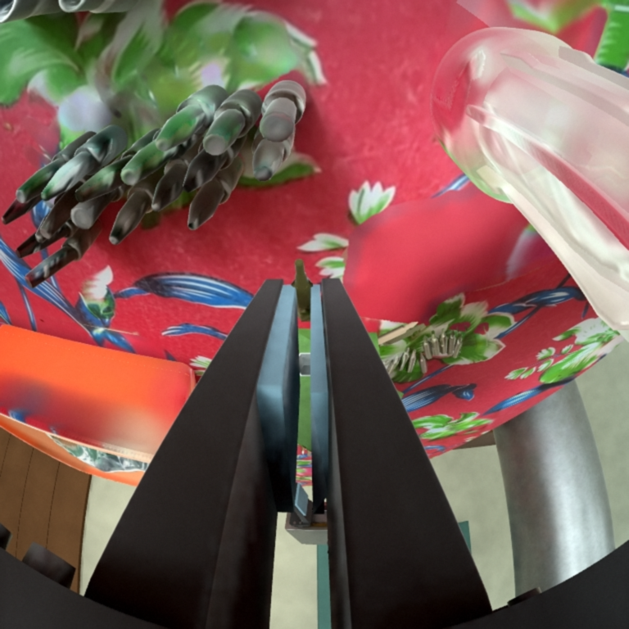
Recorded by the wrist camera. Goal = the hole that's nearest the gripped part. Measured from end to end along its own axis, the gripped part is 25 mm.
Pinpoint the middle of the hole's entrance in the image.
(308,364)
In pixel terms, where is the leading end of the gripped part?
(306,315)
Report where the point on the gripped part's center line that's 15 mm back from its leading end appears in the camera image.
(302,287)
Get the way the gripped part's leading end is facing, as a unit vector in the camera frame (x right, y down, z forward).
[0.03, 0.42, 0.90]
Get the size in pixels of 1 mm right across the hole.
2.8
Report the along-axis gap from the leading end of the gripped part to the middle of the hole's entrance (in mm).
33
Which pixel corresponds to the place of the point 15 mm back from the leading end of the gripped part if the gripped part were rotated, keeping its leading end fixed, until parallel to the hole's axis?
(302,287)
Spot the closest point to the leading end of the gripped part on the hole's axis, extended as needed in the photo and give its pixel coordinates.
(301,328)
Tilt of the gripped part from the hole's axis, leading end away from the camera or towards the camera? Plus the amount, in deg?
0.4° away
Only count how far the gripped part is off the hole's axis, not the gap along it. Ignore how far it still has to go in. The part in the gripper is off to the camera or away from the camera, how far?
Away from the camera, 3 mm.
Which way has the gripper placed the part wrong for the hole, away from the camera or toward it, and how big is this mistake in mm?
Away from the camera, 3 mm.
